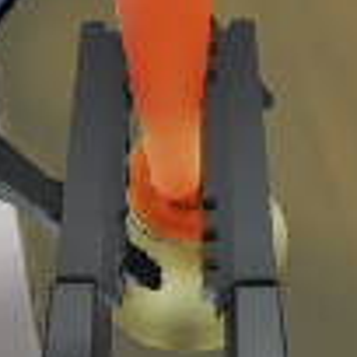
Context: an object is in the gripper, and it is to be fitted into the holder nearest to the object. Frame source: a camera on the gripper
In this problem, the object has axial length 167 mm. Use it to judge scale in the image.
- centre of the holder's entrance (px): [188, 180]
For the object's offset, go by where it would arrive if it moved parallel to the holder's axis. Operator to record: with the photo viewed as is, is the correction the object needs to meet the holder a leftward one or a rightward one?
Rightward
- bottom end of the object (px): [175, 176]
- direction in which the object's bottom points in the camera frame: [0.07, 0.14, 0.99]
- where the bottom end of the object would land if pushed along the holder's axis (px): [175, 187]
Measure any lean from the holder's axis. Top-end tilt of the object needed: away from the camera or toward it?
The top end needs tilting 9° away from the camera.
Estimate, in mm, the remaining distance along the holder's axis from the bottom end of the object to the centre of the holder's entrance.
Hard to tell from this far: probably 0 to 12 mm. A closer look would settle it.
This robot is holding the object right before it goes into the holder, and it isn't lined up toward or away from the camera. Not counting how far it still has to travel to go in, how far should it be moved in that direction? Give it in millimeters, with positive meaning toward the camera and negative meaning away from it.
-2 mm
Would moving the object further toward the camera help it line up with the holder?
No
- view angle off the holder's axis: 19°
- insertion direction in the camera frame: [0.06, 0.29, 0.95]
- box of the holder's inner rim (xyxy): [127, 123, 249, 239]
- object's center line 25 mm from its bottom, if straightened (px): [175, 138]
